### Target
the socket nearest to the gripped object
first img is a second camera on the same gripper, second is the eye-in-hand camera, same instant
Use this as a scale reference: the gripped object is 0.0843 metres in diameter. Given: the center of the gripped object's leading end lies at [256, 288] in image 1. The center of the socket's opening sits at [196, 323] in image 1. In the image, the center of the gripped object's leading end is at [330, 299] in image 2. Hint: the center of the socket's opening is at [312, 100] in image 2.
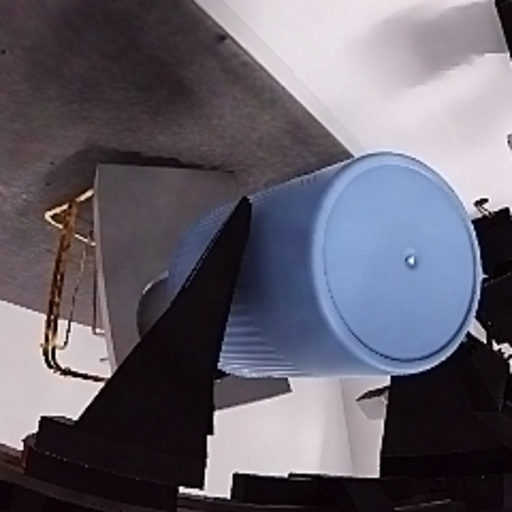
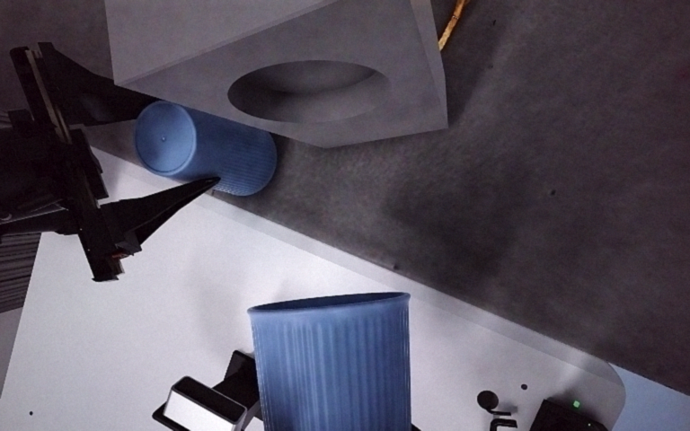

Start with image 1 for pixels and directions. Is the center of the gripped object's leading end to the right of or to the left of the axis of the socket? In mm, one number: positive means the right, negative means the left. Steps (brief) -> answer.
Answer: Leading end at [256, 288], socket at [196, 323]
Gap along the axis ≈ 107.9 mm
Pushed straight in, it lands at [193, 334]
Its miss has a component of 1.9 px to the left
Scale that way ≈ 1.38 px/mm
Offset = 1.9 / 1.38 = 1.4 mm
Final answer: -1.4

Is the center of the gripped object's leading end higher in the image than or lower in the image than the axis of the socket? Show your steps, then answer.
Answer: Leading end at [256, 288], socket at [196, 323]
Gap along the axis ≈ 107.9 mm
Pushed straight in, it lands at [193, 334]
Its miss has a component of 11.6 px toward the bottom of the picture
Scale that way ≈ 1.35 px/mm
Offset = 11.6 / 1.35 = 8.6 mm
Final answer: lower

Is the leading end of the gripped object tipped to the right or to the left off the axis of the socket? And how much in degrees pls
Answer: 1 degree right

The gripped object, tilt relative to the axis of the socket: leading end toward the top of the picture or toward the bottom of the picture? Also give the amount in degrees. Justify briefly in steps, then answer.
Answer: Leading end at [256, 288]
50 mm back along its center line: [304, 279]
If it were straight, that would be at [311, 246]
The difference has a component of 32.2 px toward the bottom of the picture
At about 2.42 px/mm, that's 32.2 / 2.42 = 13.3 mm
Its tail end leans asin(13.3 / 50) = 15° that way, so its leading end points toward the top of the picture
Final answer: 15 degrees up
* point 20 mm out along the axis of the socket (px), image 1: [205, 316]
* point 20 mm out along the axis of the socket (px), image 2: [315, 137]
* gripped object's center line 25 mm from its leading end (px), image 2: [333, 349]
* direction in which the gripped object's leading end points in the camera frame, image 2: [-0.09, -0.97, 0.22]
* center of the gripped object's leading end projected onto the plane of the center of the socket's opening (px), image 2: [312, 93]

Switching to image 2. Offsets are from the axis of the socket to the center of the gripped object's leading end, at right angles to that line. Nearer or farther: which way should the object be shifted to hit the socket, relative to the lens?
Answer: Farther

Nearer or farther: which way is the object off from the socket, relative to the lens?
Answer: Nearer

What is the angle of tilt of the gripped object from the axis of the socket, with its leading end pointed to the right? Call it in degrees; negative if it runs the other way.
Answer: 0
